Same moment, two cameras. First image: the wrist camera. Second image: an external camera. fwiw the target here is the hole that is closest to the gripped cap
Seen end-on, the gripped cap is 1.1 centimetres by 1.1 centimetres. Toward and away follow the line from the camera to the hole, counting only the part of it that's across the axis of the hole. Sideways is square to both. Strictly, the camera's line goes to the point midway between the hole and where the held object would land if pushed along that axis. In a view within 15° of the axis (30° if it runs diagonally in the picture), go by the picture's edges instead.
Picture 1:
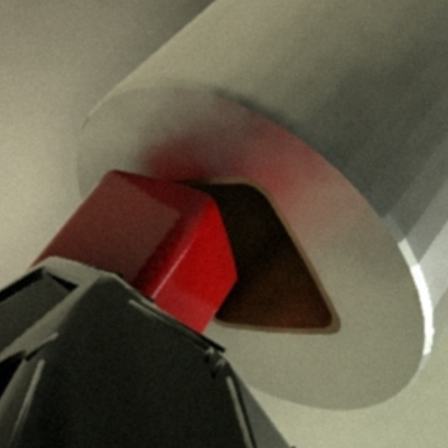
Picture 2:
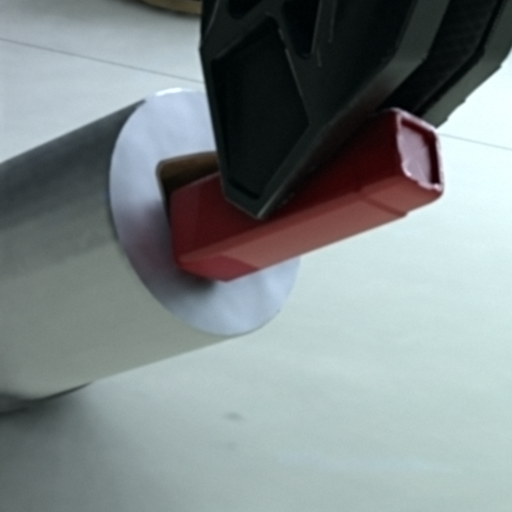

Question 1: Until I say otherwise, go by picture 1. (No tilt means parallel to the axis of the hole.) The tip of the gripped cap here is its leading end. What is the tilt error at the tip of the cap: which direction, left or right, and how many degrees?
Left, 6°

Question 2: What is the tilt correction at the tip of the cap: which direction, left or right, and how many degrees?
Right, 6°

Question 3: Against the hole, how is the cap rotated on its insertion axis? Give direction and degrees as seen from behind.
Clockwise 22°

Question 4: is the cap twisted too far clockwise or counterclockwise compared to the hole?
clockwise

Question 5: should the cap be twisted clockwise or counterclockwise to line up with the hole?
counterclockwise

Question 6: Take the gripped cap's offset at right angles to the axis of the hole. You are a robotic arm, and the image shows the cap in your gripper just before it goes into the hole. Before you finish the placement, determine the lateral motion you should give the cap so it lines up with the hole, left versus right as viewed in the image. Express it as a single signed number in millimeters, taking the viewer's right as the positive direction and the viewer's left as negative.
+5.5 mm

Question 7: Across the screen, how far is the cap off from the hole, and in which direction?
5.5 mm to the left

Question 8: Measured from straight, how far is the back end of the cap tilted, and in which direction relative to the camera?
2°, away from the camera

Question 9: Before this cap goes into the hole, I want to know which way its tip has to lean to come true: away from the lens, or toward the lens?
Away from the lens

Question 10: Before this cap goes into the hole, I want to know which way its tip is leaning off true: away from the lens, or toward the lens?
Toward the lens
